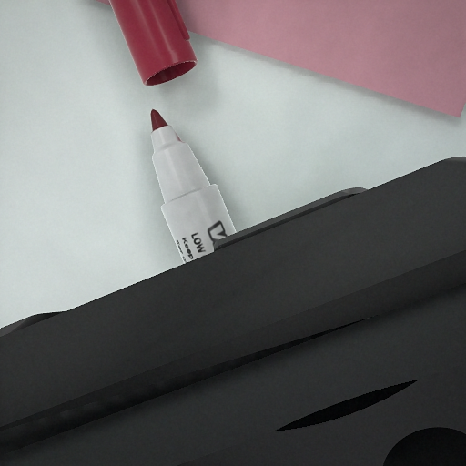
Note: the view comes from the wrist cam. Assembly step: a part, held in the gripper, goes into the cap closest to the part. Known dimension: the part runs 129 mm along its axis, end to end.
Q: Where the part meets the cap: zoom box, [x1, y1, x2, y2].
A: [40, 10, 260, 230]
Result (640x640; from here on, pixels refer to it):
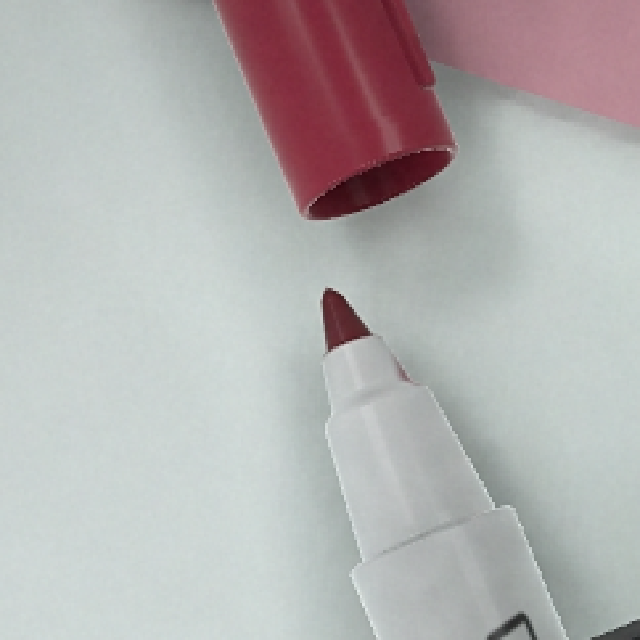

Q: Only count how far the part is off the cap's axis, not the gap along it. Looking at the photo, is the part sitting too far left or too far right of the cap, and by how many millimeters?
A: Too far left, 8.2 mm

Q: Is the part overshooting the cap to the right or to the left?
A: left

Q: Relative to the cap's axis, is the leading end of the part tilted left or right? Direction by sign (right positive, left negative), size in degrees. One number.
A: +0.6

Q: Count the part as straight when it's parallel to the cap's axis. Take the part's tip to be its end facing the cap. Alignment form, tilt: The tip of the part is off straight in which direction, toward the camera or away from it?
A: The tip is off straight by 6.4° away from the camera.

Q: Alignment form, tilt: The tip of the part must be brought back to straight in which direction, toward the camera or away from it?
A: The tip must be brought back 6.4° toward the camera.

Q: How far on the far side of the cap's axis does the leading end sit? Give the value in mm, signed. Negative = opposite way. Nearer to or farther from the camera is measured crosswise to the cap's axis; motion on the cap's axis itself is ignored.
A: +1.4

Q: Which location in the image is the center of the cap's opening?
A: (380, 184)

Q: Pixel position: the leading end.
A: (326, 286)

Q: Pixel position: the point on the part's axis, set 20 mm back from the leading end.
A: (409, 488)

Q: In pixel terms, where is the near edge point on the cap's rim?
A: (375, 166)

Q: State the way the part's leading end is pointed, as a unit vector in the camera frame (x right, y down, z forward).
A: [-0.38, -0.92, -0.05]

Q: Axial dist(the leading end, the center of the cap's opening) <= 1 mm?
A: no

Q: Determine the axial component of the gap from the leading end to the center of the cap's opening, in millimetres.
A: 6.1

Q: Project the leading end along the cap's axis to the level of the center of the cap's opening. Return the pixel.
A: (298, 222)
